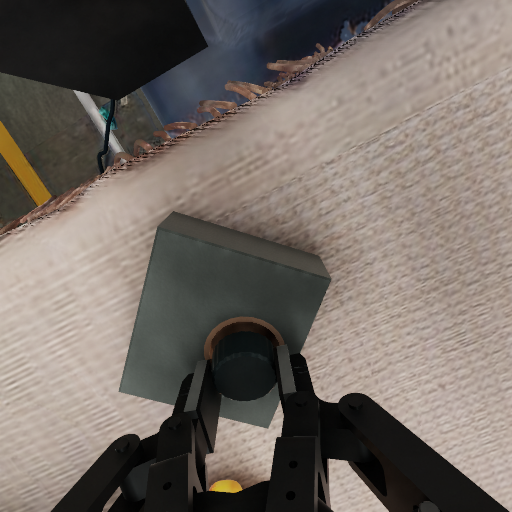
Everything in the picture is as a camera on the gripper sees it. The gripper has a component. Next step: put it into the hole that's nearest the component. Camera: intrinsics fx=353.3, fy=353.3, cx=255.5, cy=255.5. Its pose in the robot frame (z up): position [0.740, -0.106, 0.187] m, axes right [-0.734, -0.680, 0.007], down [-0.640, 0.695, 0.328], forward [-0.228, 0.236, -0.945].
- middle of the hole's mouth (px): (244, 352)
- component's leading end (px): (244, 356)
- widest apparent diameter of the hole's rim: 71 px
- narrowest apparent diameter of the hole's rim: 61 px
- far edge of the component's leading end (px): (243, 379)
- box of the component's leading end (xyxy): [212, 331, 276, 379]
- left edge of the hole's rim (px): (209, 351)
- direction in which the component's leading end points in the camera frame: [-0.05, -0.46, 0.89]
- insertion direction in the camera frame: [-0.01, -0.33, 0.94]
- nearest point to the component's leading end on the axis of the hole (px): (244, 356)
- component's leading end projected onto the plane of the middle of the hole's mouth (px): (244, 352)

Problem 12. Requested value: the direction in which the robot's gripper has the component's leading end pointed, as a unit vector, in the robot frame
[0.13, -0.07, -0.99]

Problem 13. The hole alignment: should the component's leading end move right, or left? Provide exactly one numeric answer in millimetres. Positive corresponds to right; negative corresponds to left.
0.1

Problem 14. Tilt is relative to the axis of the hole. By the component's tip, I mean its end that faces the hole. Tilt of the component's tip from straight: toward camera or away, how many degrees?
Toward, 8°

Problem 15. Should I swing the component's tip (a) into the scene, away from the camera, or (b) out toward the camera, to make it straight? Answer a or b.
a

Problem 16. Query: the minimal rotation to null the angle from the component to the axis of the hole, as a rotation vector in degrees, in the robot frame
[4, 7, 0]
